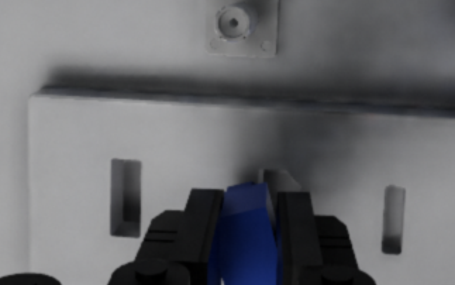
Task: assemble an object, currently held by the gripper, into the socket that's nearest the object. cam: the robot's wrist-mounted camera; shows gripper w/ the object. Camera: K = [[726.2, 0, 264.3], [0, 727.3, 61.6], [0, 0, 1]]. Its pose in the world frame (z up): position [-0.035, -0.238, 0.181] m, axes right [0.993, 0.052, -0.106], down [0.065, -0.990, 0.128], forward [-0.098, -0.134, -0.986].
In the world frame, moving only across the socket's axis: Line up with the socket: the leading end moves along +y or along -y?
+y
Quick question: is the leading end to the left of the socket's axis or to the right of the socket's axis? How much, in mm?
Left, 5.5 mm
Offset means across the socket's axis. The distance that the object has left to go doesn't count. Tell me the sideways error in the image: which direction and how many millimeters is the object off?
Left, 5.5 mm
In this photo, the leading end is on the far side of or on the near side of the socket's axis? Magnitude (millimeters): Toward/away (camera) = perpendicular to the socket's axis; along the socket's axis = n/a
Far side, 2.9 mm
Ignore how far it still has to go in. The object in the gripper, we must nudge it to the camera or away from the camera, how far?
To the camera, 2.9 mm.
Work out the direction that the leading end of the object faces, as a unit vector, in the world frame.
[-0.10, 0.01, -0.99]
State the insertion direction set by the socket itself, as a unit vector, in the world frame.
[0.00, 0.00, -1.00]
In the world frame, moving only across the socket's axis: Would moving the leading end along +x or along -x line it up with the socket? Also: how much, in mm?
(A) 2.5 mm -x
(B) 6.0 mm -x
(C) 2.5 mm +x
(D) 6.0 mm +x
D
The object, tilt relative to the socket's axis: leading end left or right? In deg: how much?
Left, 6°
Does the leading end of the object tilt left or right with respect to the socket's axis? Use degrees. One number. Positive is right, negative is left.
-6
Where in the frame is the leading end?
(252, 215)
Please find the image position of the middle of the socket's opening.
(278, 208)
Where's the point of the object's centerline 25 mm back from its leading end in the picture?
(249, 259)
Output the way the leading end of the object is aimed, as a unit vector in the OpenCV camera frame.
[0.01, -0.14, 0.99]
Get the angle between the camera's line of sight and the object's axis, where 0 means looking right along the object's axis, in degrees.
20°
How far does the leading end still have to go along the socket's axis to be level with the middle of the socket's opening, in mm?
2.2 mm
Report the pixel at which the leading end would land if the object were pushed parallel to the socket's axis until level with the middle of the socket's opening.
(253, 212)
